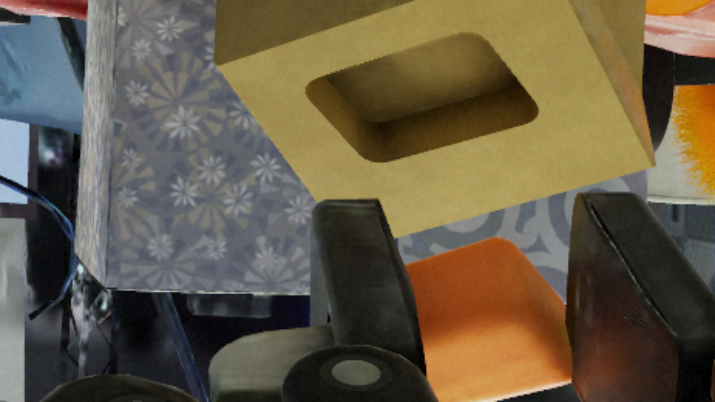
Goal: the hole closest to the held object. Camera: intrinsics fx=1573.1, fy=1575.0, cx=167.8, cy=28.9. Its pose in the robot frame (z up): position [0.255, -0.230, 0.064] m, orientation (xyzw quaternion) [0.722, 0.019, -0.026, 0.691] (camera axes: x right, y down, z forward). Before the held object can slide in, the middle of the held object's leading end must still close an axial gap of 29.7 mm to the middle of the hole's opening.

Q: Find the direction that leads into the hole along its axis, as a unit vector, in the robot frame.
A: [0.01, -0.67, -0.74]
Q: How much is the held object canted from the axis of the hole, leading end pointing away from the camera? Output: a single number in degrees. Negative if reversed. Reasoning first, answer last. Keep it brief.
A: If it were straight, the held object would be seen about 54° from end-on
It's seen about 51° from end-on
Its back end leans 54 - 51 = 3° towards the camera, so its leading end points away from the camera
=> 3
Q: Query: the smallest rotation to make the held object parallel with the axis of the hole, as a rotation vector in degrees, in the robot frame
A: [3, 0, 0]
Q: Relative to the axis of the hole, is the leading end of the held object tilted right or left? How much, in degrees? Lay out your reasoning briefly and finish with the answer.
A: Leading end at (455, 288)
10 mm back along its center line: (461, 359)
If it were straight, that would be at (461, 362)
The difference has a component of 0.8 px right
At about 9.07 px/mm, that's 0.8 / 9.07 = 0.1 mm
Its back end leans asin(0.1 / 10) = 1° that way, so its leading end points left
=> left, 1°
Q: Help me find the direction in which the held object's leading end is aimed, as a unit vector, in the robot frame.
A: [0.01, -0.71, -0.70]
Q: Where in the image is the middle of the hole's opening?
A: (421, 101)
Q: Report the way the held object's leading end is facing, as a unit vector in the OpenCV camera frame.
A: [0.06, -0.67, 0.74]
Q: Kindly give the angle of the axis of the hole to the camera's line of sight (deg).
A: 48°
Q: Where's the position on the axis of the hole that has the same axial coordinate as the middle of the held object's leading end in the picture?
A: (436, 289)
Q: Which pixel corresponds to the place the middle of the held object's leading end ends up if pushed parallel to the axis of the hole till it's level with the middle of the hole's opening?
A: (439, 100)
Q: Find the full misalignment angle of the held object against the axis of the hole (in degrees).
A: 3°
